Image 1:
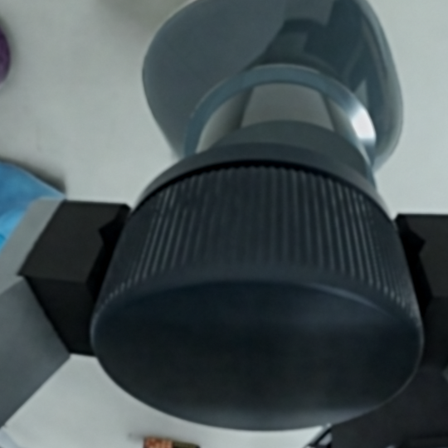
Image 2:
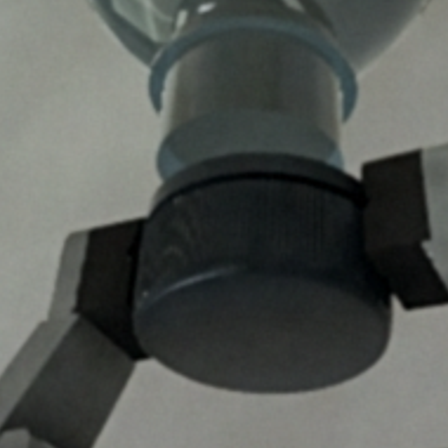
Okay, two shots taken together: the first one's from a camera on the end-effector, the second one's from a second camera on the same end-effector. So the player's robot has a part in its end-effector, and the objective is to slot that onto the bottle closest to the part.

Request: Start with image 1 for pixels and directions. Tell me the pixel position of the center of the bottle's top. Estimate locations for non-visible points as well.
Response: x=282, y=209
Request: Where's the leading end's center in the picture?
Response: x=260, y=262
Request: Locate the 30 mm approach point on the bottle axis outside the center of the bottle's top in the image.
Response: x=285, y=371
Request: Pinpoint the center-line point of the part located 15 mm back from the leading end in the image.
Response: x=256, y=354
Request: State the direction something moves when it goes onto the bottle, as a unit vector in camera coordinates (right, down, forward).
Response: [0.06, -0.59, 0.81]
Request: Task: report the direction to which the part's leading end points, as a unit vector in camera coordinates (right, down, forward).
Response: [0.06, -0.62, 0.78]
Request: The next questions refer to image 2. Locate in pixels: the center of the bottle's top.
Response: x=249, y=168
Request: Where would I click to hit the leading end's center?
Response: x=265, y=227
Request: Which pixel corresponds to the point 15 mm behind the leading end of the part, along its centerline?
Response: x=263, y=314
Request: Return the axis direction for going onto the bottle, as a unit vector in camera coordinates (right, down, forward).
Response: [0.03, -0.70, 0.72]
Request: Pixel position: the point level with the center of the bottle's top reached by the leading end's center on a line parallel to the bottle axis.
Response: x=267, y=163
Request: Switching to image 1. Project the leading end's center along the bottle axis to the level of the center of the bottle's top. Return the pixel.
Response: x=261, y=209
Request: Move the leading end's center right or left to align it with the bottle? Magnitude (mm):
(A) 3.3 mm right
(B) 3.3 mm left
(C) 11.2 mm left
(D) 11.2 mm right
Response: A
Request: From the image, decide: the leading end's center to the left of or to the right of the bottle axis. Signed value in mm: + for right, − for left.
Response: -3.3
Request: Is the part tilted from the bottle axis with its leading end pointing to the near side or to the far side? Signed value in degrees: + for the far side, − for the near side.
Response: -2.2
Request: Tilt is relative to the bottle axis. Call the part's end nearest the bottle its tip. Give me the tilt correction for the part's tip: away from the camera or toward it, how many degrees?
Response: Away from the camera, 2.2°
